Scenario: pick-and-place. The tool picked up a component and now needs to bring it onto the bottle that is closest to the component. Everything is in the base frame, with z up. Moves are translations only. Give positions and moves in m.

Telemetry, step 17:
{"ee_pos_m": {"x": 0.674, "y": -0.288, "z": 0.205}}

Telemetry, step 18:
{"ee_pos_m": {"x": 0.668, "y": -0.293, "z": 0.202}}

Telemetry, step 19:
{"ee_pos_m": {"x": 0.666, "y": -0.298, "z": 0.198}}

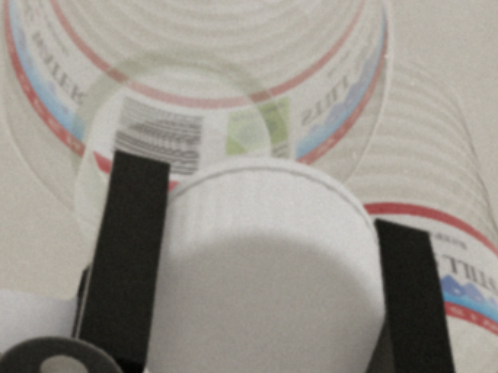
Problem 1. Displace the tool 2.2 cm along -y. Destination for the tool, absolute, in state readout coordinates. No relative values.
{"x": 0.666, "y": -0.320, "z": 0.198}
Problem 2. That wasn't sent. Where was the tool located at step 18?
{"x": 0.668, "y": -0.293, "z": 0.202}
